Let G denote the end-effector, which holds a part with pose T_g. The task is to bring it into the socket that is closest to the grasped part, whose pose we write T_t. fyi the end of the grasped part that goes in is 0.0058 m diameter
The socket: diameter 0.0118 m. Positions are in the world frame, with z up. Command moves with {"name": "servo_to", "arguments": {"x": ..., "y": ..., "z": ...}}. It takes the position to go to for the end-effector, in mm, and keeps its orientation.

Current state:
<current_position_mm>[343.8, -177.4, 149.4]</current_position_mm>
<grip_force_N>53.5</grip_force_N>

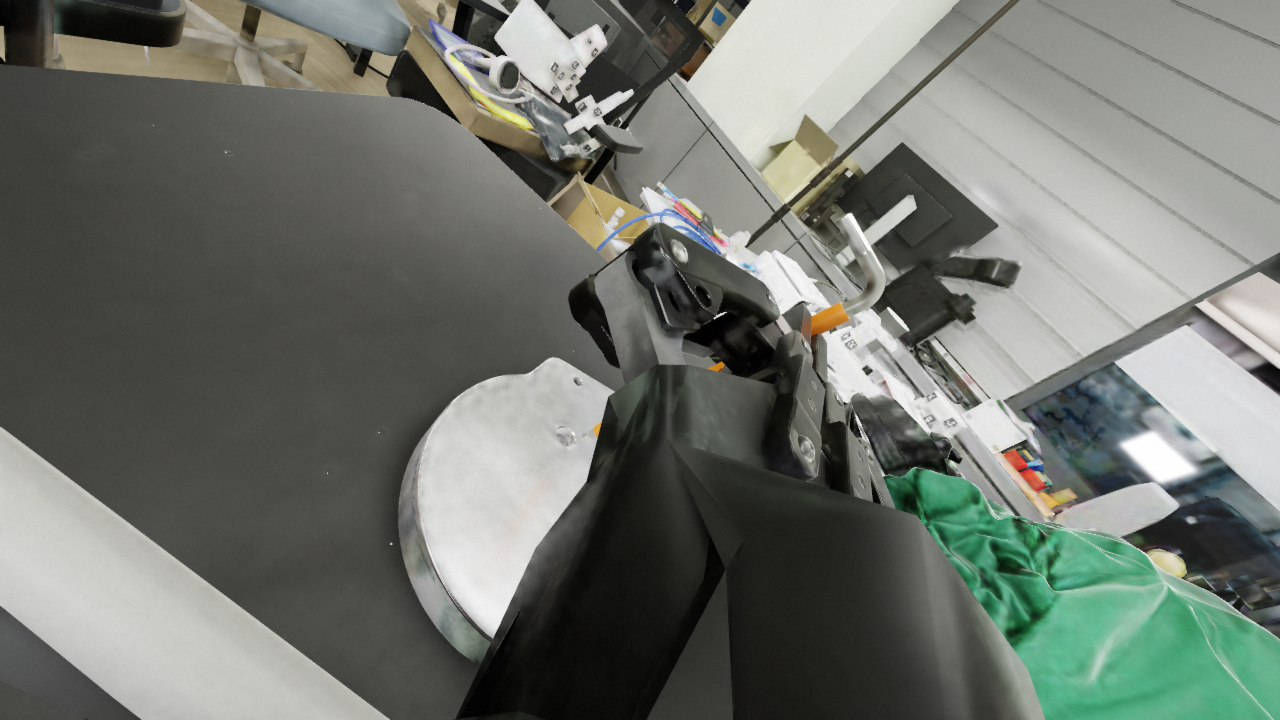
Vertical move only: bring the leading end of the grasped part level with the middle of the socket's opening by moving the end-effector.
{"name": "servo_to", "arguments": {"x": 343.8, "y": -177.4, "z": 137.0}}

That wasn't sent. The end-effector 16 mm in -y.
{"name": "servo_to", "arguments": {"x": 343.8, "y": -193.4, "z": 149.4}}
